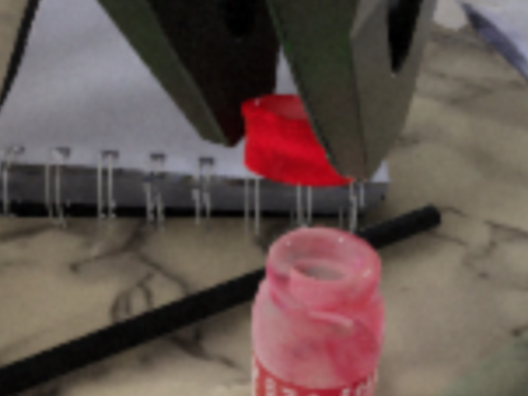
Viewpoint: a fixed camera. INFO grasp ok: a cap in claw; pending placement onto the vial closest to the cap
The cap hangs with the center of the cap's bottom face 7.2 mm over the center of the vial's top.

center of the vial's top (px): x=325, y=257
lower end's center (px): x=299, y=170
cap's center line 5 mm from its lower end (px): x=304, y=135
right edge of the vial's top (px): x=382, y=262
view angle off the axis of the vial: 54.9 degrees
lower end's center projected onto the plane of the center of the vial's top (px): x=295, y=213
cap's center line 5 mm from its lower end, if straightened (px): x=302, y=139

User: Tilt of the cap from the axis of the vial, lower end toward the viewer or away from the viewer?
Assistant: toward

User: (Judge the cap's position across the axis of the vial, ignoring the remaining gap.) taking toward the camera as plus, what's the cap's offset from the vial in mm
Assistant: -10.0 mm

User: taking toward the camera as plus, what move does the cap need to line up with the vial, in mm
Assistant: +10.0 mm
